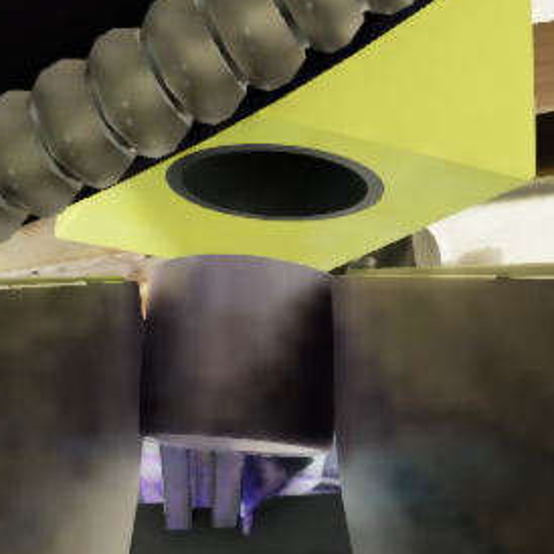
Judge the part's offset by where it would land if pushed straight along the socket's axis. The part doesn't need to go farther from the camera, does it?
Yes, it does.

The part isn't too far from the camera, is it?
No, it isn't.

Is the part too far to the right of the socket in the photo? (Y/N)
N

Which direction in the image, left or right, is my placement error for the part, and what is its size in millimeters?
Left, 2.0 mm

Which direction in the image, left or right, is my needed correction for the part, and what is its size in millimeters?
Right, 2.0 mm
